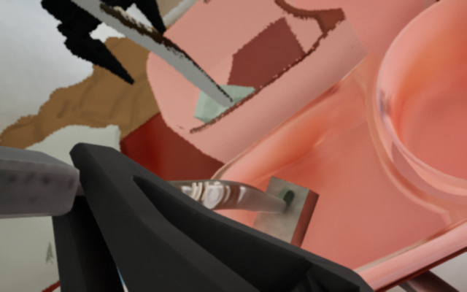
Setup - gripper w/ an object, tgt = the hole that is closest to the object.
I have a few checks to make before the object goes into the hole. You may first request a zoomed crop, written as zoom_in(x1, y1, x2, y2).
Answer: zoom_in(250, 170, 350, 270)
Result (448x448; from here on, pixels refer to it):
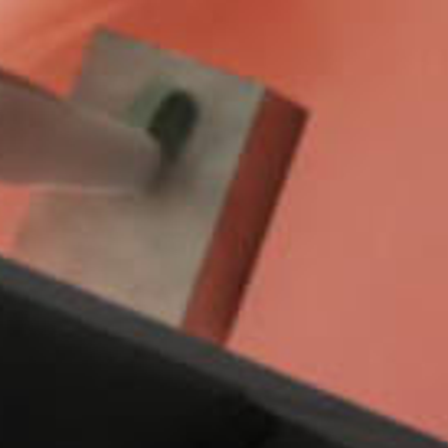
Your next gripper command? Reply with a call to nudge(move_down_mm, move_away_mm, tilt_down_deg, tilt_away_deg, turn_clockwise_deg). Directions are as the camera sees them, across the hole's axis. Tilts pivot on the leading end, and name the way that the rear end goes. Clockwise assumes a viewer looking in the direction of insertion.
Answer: nudge(-6.2, -1.1, -4, 3, 0)
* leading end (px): (133, 160)
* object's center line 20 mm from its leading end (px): (88, 156)
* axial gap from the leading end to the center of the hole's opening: 1.2 mm
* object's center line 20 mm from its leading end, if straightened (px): (84, 144)
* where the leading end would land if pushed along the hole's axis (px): (136, 161)
